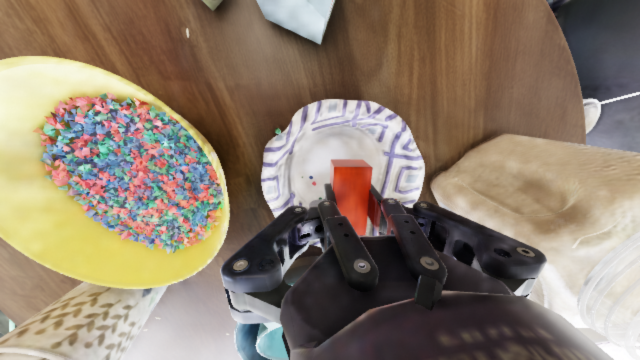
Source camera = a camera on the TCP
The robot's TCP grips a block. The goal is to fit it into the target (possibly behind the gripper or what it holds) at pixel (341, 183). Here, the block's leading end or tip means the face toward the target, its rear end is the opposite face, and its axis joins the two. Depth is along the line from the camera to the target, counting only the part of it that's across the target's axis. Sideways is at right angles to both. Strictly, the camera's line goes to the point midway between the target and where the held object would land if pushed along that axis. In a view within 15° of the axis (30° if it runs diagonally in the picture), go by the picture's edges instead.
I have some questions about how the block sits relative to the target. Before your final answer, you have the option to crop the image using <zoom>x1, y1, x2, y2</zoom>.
<zoom>210, 70, 470, 330</zoom>
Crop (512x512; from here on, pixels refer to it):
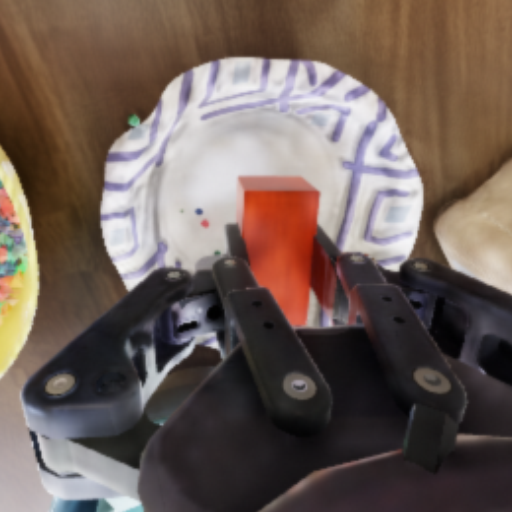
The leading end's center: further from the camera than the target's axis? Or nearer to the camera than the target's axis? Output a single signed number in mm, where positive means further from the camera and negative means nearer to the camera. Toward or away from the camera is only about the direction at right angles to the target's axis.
6
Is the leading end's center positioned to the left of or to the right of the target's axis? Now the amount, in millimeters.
Right, 1 mm
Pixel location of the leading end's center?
(266,237)
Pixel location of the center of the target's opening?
(258,223)
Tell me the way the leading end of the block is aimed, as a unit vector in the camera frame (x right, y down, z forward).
[-0.05, -0.31, 0.95]
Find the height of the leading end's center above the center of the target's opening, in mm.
5 mm
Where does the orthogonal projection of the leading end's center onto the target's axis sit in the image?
(260,228)
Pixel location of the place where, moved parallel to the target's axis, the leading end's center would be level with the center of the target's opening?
(263,232)
